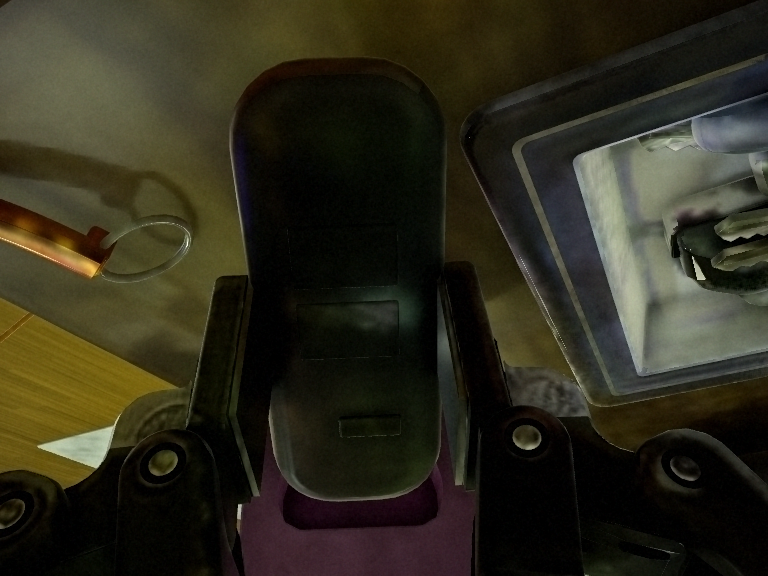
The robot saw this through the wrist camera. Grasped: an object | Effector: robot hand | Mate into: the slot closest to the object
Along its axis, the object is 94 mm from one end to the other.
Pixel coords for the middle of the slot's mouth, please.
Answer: x=360, y=489

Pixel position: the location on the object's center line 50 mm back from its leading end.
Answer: x=348, y=298

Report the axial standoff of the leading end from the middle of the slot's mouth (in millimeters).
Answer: 16.1 mm

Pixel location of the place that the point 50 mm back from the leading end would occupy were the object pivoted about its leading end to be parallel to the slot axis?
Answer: x=360, y=397

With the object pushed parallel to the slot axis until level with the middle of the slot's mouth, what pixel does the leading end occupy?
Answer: x=360, y=507

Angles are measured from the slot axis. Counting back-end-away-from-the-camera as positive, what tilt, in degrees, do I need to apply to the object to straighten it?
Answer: -27 degrees

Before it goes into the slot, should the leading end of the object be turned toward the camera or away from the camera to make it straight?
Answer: away

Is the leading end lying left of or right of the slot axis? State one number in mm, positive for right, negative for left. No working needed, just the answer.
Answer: 0.0

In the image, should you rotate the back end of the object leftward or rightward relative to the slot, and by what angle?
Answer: Rightward, 3°

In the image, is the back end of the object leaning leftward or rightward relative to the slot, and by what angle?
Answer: Leftward, 3°

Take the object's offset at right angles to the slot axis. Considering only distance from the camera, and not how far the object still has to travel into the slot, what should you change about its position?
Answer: Move it farther from the camera

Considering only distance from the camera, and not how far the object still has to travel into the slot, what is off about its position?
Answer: It is too close to the camera
